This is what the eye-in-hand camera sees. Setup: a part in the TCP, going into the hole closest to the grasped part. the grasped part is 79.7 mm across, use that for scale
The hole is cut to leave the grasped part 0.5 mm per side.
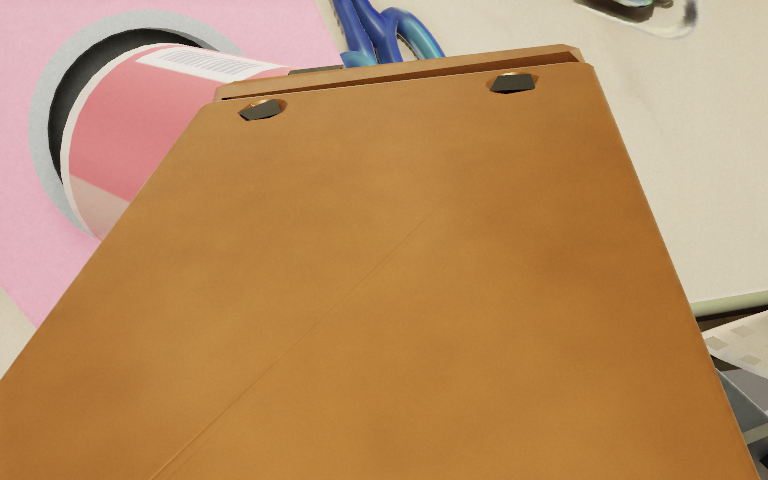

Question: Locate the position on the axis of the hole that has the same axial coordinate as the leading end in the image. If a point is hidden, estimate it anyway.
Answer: [174, 140]
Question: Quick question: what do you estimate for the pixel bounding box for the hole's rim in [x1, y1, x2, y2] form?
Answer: [48, 27, 260, 237]
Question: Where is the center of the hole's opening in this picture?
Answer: [162, 136]
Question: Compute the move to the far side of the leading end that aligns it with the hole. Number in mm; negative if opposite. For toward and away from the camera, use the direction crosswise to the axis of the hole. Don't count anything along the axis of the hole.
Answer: 0.1
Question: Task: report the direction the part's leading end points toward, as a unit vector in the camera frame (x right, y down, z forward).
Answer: [-0.74, -0.28, 0.62]
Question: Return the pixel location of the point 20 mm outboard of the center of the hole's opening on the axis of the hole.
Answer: [176, 141]
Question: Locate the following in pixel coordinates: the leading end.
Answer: [168, 154]
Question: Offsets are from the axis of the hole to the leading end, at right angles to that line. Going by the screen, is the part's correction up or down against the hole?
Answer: The correction is up on the screen.
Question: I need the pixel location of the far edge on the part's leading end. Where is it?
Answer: [247, 184]
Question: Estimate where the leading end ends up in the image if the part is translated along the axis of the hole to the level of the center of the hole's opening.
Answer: [156, 150]
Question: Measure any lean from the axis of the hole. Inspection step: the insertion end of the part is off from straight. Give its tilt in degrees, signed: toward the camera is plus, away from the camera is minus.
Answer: 18°
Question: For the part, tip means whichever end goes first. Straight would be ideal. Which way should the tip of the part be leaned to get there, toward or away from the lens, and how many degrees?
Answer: Away from the lens, 18°
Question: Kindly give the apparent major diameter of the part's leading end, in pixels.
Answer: 218
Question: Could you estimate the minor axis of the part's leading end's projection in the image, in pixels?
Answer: 191
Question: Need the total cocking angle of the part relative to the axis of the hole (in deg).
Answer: 18
